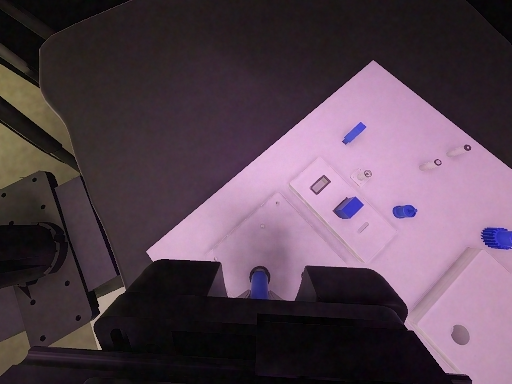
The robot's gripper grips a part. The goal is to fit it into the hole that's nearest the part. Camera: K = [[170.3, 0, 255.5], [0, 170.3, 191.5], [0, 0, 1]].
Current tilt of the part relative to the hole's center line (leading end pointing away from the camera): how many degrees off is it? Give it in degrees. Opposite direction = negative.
-11
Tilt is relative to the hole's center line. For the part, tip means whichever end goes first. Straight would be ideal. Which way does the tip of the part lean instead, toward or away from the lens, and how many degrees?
Toward the lens, 11°
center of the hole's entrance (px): (259, 277)
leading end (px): (259, 278)
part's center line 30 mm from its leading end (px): (259, 296)
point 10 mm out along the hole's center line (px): (259, 280)
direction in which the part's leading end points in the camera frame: [0.03, 0.01, 1.00]
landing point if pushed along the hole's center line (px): (259, 277)
